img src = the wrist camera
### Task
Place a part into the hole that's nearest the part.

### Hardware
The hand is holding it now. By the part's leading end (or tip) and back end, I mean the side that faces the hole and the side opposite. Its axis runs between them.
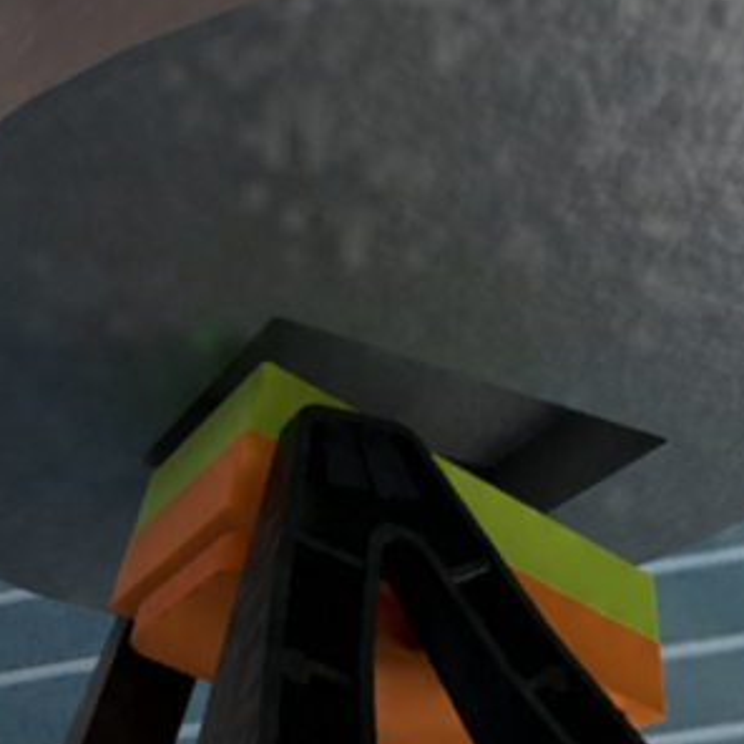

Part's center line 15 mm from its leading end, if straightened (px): x=422, y=635
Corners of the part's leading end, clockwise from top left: x=265, y=359, x=655, y=577, x=503, y=647, x=149, y=476
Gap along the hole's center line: 11.2 mm
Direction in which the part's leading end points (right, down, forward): [0.13, -0.75, 0.65]
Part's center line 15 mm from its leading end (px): x=393, y=627
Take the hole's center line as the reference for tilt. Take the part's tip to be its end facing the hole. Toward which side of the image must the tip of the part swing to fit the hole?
Left
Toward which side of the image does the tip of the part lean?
Right
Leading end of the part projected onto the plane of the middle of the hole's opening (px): x=392, y=454
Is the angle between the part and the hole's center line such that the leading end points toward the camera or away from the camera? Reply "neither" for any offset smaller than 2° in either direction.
Away
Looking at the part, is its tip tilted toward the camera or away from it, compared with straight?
away
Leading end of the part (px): x=404, y=527
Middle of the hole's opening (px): x=415, y=451
